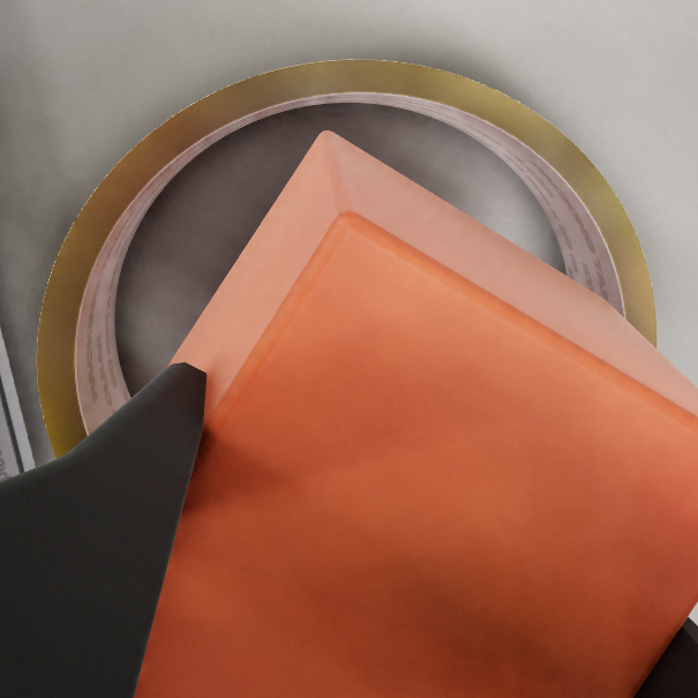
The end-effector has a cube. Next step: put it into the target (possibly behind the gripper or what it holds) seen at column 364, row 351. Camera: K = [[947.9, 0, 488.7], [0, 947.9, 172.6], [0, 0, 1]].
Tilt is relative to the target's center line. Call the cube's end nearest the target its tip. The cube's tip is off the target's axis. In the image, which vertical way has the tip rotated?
Up
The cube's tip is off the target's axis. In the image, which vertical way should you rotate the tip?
Down
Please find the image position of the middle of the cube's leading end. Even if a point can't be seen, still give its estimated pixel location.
(373, 370)
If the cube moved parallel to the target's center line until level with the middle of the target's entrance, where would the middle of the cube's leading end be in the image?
(371, 359)
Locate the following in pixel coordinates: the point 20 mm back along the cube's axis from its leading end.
(387, 436)
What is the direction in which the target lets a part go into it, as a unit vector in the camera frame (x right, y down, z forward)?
[-0.18, -0.04, 0.98]
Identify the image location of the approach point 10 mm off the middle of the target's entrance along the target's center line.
(368, 368)
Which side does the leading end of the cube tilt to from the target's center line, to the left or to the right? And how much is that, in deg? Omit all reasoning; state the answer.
1 deg left
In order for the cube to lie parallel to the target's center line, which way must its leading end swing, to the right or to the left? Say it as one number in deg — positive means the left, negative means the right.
-1
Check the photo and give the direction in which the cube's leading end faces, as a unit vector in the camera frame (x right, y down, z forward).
[-0.20, -0.18, 0.96]
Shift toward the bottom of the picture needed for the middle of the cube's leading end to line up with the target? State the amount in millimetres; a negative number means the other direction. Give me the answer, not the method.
-1
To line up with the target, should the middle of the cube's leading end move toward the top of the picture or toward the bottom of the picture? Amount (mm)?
1 mm up
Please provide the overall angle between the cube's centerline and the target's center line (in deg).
8
